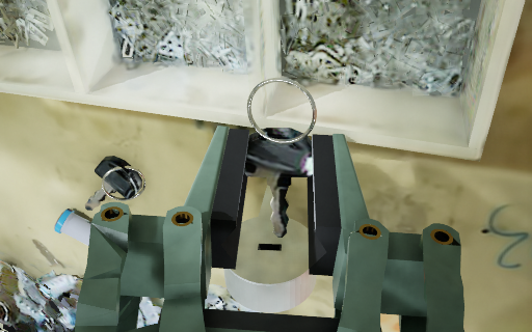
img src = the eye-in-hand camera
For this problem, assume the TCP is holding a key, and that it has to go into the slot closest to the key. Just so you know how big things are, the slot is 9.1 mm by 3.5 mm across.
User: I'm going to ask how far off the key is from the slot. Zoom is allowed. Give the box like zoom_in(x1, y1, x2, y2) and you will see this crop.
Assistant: zoom_in(230, 180, 340, 290)
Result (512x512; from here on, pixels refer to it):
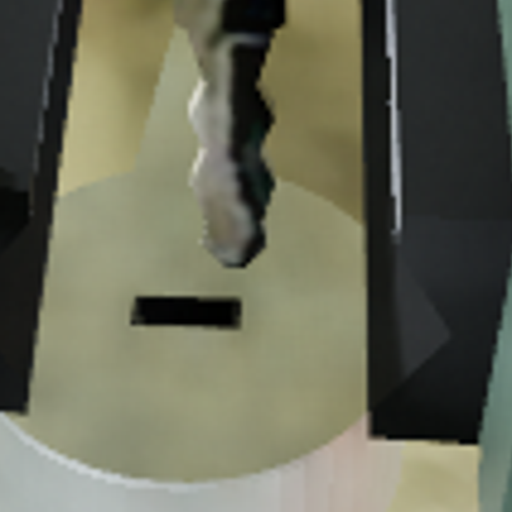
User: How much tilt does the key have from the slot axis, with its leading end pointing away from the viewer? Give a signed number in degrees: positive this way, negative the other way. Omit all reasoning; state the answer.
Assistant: 2
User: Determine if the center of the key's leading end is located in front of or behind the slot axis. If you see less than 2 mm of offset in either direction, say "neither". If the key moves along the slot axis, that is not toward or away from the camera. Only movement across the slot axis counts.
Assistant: In front
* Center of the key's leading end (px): (235, 260)
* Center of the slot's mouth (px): (186, 311)
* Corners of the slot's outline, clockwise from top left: (140, 297), (234, 300), (232, 326), (138, 323)
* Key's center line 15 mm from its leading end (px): (232, 144)
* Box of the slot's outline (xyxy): [138, 297, 234, 326]
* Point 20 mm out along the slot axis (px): (182, 159)
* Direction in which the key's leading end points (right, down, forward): [0.03, 0.78, 0.62]
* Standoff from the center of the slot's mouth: 9 mm
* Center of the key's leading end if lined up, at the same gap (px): (184, 242)
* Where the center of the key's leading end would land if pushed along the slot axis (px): (235, 330)
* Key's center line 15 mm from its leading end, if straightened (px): (234, 141)
